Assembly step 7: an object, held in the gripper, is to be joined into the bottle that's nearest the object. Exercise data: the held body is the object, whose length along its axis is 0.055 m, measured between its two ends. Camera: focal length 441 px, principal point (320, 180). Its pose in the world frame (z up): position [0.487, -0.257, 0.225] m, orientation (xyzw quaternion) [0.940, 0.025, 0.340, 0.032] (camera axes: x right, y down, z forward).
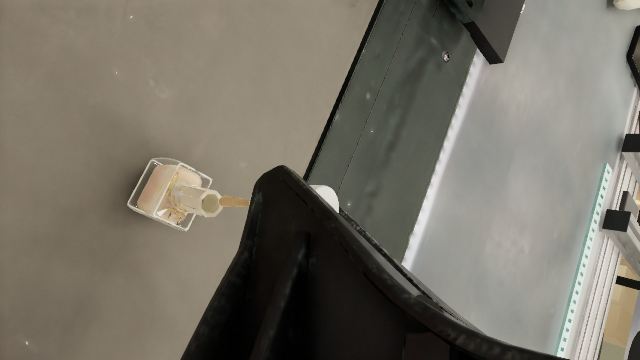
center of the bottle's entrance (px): (210, 203)

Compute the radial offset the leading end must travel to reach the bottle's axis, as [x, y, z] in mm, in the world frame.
[-2.9, -1.5, 0.0]
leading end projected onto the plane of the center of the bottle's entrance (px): (217, 200)

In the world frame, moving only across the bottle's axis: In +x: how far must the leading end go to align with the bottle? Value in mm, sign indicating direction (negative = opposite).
-2.9
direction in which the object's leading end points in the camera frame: [-0.75, -0.02, 0.66]
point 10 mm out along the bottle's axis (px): (222, 207)
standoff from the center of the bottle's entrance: 2.1 mm
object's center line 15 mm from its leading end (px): (244, 202)

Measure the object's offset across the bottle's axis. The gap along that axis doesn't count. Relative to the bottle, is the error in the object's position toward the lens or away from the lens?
Away from the lens

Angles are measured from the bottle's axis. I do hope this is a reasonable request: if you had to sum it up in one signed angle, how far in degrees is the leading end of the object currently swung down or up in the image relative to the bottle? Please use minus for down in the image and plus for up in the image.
-6°

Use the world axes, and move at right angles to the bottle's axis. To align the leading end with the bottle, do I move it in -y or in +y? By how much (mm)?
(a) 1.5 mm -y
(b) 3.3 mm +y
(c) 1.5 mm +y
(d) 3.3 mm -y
a
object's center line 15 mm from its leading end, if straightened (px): (238, 205)

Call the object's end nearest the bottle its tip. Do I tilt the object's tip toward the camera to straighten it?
No.
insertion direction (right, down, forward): [-0.64, -0.08, 0.77]

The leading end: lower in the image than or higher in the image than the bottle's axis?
higher

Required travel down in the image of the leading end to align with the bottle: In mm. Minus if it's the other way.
2.1
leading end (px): (220, 200)
